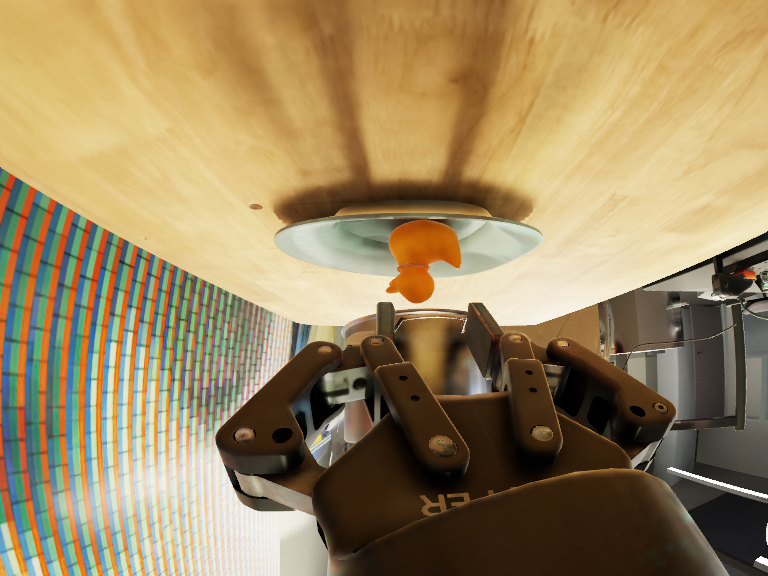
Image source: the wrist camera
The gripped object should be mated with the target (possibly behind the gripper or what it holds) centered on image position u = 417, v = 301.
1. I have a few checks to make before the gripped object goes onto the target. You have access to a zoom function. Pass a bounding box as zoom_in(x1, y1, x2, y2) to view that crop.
zoom_in(310, 220, 570, 480)
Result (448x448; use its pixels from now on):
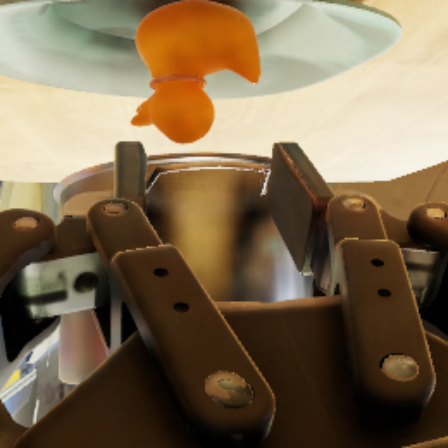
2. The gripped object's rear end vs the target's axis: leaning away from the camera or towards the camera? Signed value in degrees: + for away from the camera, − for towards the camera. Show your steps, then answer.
If it were straight, the gripped object would be seen about 85° from end-on
It's seen about 75° from end-on
Its rear end leans 85 - 75 = 10° towards the camera, so its leading end points away from the camera
Answer: -10
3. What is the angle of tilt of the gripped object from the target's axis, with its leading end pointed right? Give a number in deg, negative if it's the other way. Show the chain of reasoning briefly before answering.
Leading end at (183, 192)
20 mm back along its center line: (186, 246)
If it were straight, that would be at (183, 247)
The difference has a component of 2.1 px right
At about 2.75 px/mm, that's 2.1 / 2.75 = 0.8 mm
Its rear end leans asin(0.8 / 20) = 2° that way, so its leading end points left
Answer: -2
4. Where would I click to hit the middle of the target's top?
(184, 140)
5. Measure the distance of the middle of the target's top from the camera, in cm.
22.7 cm
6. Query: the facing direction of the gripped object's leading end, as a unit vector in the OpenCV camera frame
[-0.01, -0.92, 0.38]
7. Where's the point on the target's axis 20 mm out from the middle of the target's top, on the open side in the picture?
(184, 193)
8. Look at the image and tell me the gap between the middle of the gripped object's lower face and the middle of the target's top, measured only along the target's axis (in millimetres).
19.9
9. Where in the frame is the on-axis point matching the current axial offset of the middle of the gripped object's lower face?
(184, 193)
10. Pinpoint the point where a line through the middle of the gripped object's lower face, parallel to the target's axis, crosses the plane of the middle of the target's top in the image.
(183, 140)
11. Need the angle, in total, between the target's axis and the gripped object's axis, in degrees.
10
